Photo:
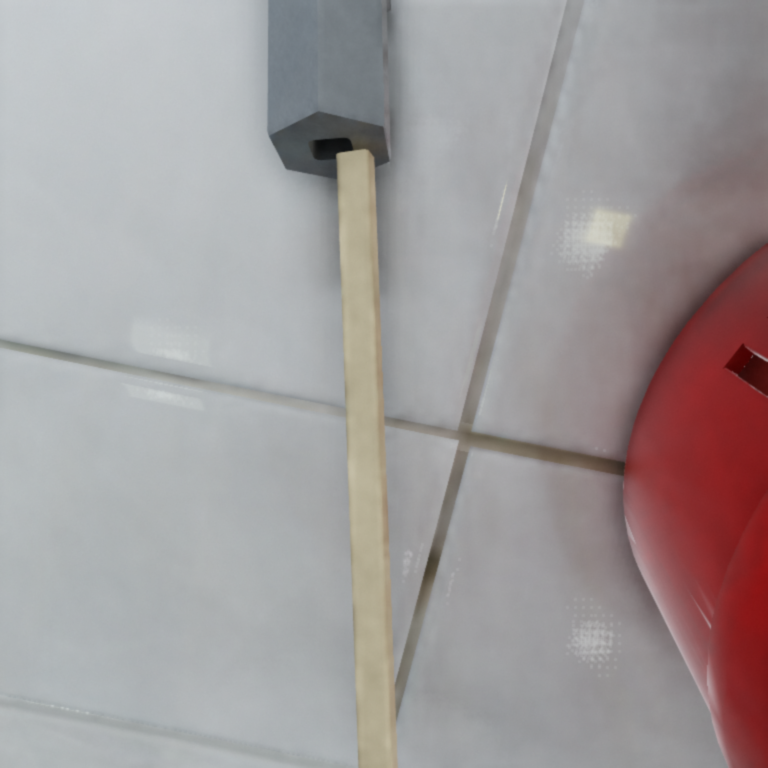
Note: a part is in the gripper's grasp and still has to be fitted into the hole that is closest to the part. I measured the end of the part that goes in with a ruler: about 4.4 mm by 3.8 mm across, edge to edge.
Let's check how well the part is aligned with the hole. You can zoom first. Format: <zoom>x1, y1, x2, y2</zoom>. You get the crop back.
<zoom>210, 110, 510, 410</zoom>
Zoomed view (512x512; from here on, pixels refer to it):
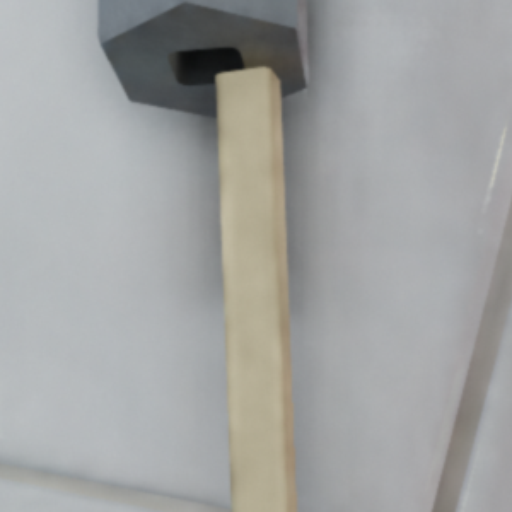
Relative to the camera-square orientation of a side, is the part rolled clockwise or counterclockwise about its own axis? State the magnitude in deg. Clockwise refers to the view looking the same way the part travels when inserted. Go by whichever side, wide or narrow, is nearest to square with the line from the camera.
Counterclockwise, 16.7 deg
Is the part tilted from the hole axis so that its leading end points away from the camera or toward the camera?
Toward
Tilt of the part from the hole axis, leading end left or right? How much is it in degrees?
Left, 1.4 deg
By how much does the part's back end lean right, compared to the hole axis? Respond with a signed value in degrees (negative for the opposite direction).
1.4
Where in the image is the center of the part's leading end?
[248, 79]
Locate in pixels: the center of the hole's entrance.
[207, 67]
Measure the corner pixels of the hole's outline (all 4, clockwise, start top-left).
[164, 52], [238, 46], [248, 81], [179, 86]
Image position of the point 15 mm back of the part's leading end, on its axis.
[255, 274]
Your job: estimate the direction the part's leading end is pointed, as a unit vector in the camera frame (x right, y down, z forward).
[-0.04, -1.00, 0.00]
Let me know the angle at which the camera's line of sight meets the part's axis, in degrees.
68.9 deg
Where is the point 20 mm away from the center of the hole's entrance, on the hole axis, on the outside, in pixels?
[210, 317]
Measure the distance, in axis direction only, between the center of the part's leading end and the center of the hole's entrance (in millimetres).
1.2 mm
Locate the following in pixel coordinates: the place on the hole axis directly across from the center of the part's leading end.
[208, 81]
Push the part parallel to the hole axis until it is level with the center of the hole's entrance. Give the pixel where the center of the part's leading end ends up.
[248, 64]
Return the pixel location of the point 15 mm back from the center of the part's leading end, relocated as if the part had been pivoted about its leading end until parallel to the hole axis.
[251, 266]
